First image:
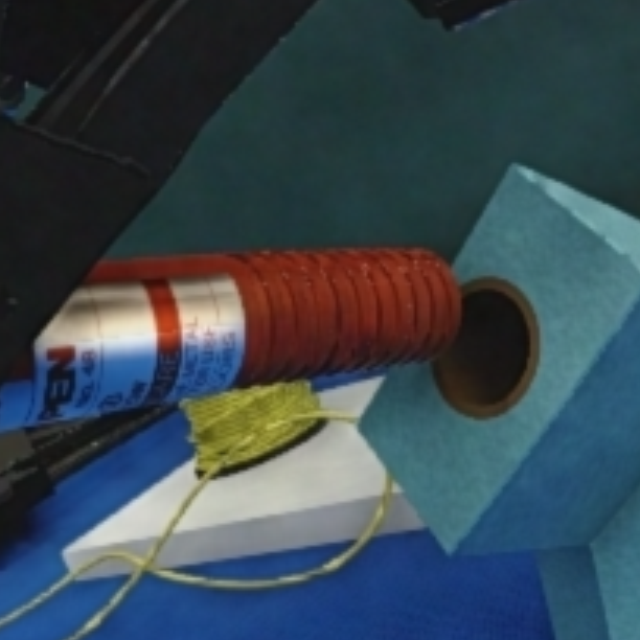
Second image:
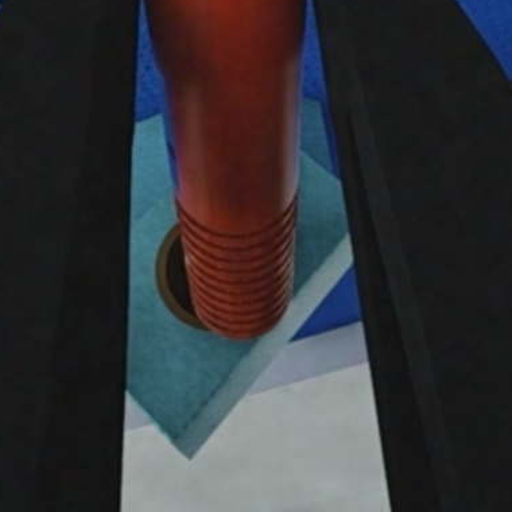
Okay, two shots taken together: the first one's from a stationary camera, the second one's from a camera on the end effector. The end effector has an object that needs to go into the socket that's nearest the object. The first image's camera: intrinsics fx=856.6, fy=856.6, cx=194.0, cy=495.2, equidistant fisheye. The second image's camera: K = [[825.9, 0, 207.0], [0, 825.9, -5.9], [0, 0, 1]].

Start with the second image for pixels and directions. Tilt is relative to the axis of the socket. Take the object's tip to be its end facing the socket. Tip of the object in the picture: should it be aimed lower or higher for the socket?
higher
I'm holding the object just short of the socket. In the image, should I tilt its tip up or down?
Up
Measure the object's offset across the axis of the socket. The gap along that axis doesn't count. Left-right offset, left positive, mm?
-4.7 mm
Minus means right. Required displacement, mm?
4.7 mm
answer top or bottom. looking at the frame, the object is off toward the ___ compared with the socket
bottom
